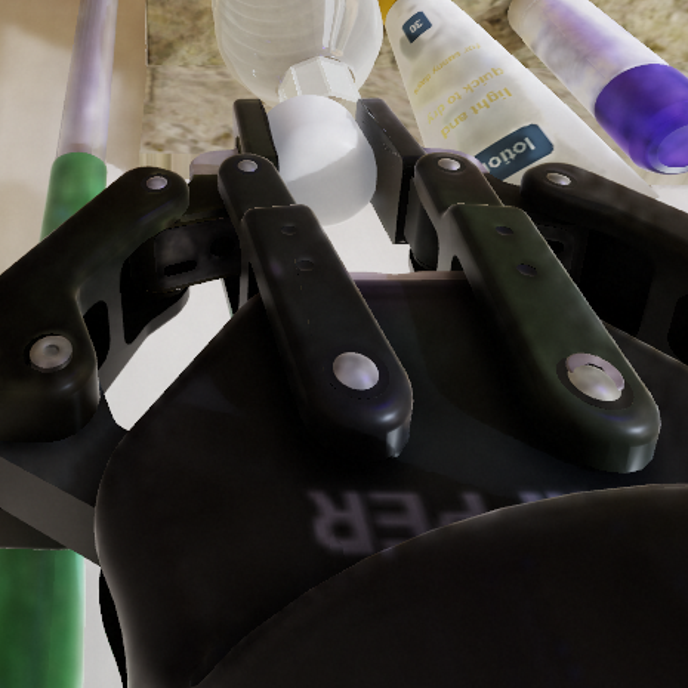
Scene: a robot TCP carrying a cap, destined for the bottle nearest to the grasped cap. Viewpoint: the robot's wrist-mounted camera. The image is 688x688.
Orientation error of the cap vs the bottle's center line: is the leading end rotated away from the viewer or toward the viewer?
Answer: Away

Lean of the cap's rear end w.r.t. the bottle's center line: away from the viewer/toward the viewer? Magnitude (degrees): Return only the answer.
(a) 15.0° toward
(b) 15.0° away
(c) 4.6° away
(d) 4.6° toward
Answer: a

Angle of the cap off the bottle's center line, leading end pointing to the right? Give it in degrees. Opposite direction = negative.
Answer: -4.4

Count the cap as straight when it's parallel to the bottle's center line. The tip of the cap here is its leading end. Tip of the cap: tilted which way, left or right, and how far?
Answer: 4.4° to the left
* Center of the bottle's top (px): (329, 125)
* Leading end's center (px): (306, 143)
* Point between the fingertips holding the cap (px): (306, 128)
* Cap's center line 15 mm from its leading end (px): (318, 168)
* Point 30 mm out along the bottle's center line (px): (355, 204)
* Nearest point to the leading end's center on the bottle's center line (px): (333, 138)
